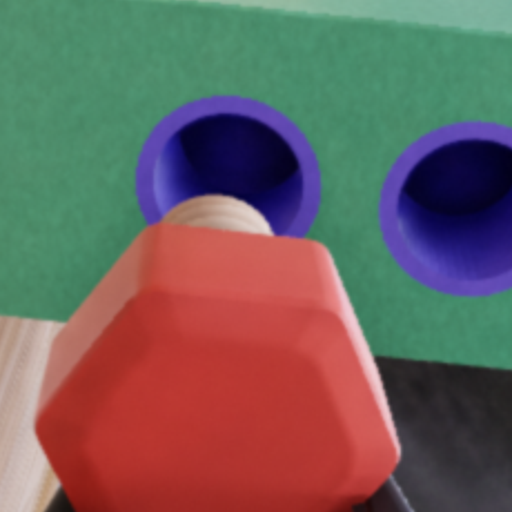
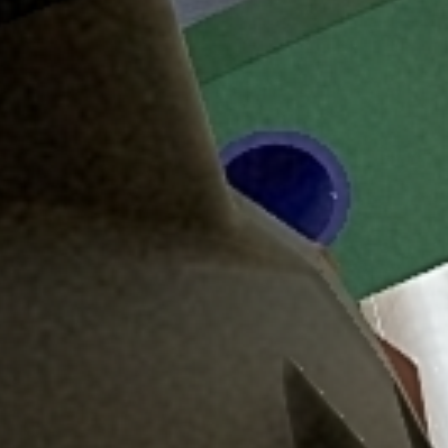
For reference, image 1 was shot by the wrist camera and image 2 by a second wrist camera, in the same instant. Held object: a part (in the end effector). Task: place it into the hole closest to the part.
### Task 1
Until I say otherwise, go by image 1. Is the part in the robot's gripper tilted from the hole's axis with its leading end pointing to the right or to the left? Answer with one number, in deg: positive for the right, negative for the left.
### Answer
-7
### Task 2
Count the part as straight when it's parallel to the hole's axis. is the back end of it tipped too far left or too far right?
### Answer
right
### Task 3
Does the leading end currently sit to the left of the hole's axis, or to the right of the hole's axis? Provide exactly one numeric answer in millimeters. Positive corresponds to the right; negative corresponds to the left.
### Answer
0
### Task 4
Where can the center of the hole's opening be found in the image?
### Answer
(228, 185)
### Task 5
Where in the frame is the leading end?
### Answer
(212, 250)
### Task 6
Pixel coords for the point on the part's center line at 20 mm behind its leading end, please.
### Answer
(216, 351)
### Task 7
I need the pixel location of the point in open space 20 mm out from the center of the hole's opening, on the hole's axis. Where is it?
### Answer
(207, 255)
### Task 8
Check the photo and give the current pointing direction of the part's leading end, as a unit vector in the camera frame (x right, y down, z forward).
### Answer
[-0.08, -0.33, 0.94]
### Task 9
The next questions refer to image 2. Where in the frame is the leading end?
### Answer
(287, 276)
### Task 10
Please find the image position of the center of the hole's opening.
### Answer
(272, 202)
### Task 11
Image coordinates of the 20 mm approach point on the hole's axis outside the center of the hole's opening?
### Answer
(292, 280)
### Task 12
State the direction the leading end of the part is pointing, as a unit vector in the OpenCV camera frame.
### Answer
[0.05, -0.58, 0.81]
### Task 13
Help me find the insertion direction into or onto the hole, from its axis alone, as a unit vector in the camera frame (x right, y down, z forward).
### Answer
[-0.07, -0.55, 0.83]
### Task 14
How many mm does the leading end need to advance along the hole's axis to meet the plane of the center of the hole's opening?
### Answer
19 mm
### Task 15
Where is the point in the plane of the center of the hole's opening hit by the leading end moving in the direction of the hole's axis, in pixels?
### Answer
(269, 203)
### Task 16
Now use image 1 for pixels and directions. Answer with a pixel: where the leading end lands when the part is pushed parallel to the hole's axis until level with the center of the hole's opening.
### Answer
(231, 185)
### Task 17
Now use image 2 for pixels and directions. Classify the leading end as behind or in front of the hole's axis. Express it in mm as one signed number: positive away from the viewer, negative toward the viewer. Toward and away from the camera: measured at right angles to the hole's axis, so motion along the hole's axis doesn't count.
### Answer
0
